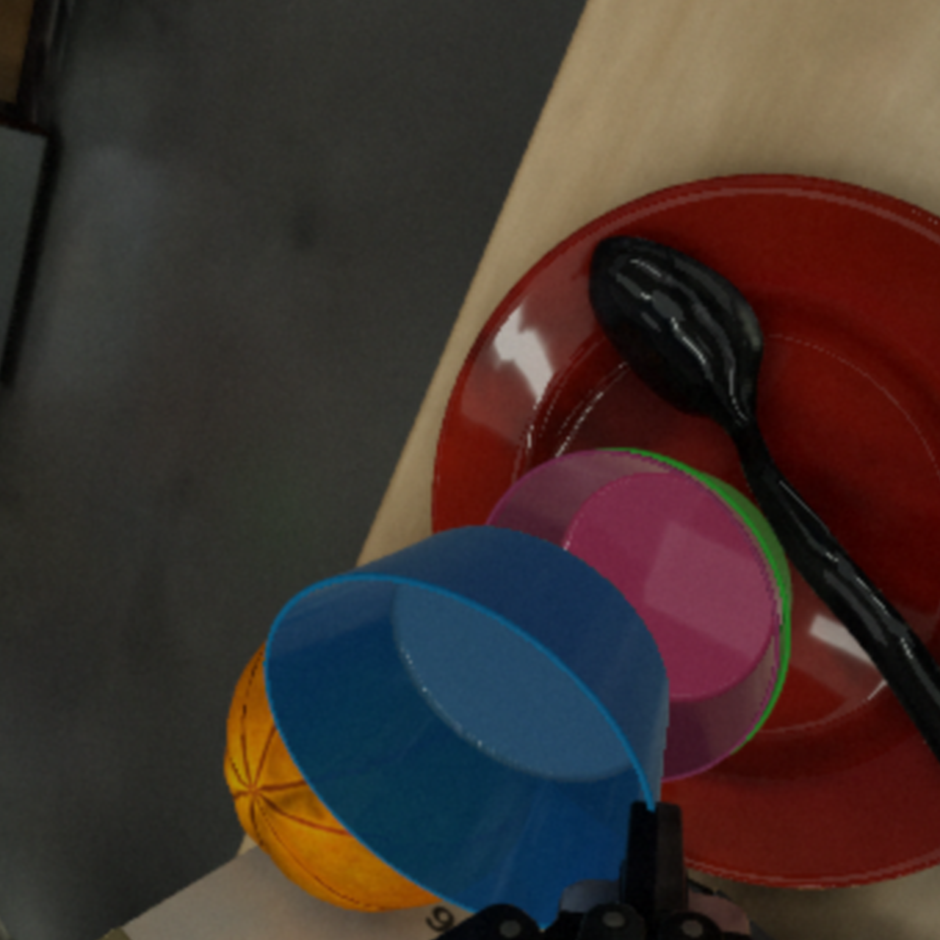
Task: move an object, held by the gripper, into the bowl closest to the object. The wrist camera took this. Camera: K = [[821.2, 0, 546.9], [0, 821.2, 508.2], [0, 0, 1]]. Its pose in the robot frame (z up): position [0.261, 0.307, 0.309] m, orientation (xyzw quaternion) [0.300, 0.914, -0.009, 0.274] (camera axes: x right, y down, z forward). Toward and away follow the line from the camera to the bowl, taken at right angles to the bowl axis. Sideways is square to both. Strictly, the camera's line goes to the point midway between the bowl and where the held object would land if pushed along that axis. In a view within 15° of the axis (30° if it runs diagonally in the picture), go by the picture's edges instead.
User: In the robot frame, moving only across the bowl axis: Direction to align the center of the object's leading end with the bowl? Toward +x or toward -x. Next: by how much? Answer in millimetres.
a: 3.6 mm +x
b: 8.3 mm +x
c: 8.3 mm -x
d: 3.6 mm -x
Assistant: c

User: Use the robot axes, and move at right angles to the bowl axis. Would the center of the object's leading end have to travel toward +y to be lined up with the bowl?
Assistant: Yes

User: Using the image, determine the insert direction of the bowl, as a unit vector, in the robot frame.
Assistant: [0.00, 0.00, -1.00]

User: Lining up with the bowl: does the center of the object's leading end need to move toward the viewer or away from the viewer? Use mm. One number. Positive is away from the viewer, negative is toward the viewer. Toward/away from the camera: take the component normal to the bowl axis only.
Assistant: -8.5

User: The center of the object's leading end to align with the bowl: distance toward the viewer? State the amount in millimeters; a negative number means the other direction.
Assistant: 8.5

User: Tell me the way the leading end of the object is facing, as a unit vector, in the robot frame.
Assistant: [-0.15, -0.28, -0.95]

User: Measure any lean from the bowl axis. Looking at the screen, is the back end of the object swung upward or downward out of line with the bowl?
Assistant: downward

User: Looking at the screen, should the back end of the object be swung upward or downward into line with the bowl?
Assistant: upward
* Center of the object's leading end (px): (523, 657)
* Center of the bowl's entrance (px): (608, 619)
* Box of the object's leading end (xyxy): [395, 524, 670, 774]
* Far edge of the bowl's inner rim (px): (497, 683)
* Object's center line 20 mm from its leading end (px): (493, 698)
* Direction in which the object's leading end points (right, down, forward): [0.43, -0.46, 0.78]
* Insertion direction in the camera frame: [0.51, -0.15, 0.85]
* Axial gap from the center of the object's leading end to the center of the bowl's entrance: 42.0 mm
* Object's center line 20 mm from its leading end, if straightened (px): (487, 678)
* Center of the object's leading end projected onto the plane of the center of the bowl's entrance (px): (586, 621)
